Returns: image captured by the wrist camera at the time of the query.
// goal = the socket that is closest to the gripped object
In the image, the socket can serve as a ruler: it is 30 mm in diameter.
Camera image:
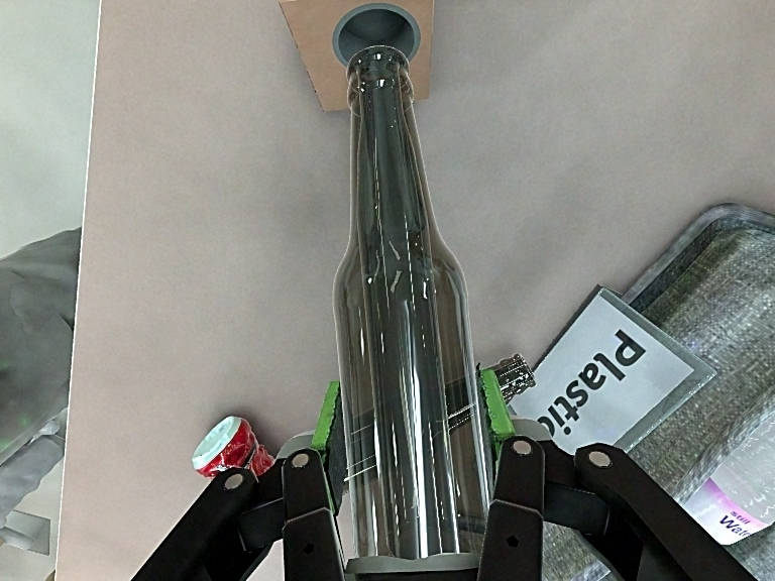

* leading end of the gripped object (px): [377, 66]
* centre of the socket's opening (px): [376, 43]
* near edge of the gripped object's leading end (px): [375, 43]
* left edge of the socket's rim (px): [338, 47]
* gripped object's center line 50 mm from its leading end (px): [388, 185]
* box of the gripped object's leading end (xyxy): [346, 43, 408, 85]
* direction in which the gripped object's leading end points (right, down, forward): [-0.09, -0.99, 0.06]
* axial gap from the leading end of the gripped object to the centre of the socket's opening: 4 mm
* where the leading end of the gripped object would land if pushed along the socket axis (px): [376, 56]
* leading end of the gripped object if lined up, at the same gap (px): [377, 53]
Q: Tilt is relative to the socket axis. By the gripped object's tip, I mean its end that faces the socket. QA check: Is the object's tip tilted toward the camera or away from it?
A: The tip is tilted 5° toward the camera.
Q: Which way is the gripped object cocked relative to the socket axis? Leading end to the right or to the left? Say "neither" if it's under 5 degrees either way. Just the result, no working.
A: neither
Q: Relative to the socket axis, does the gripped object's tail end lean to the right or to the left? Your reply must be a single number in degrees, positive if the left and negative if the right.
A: -1
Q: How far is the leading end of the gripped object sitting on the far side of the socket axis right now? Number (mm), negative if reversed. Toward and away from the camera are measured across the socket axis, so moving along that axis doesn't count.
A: 7
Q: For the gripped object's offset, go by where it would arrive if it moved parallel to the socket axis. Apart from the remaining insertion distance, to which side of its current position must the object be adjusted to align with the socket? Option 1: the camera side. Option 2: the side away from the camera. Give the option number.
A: 1
